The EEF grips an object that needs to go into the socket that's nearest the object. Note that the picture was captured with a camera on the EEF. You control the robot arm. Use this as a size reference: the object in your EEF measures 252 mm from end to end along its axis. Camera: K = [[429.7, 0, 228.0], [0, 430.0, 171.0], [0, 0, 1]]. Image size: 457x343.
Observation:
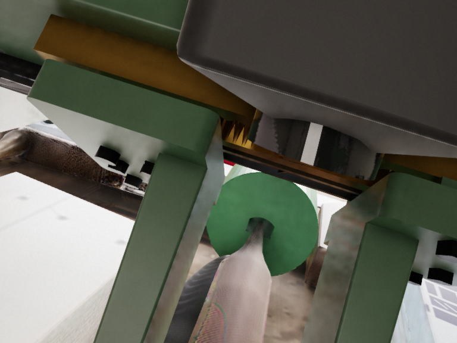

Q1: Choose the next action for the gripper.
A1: It's lined up and straight, so push it straight in.
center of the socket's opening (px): (260, 226)
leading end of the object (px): (260, 224)
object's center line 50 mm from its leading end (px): (246, 270)
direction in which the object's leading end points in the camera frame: [0.19, -0.27, 0.95]
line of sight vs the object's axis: 23°
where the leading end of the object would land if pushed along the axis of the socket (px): (261, 223)
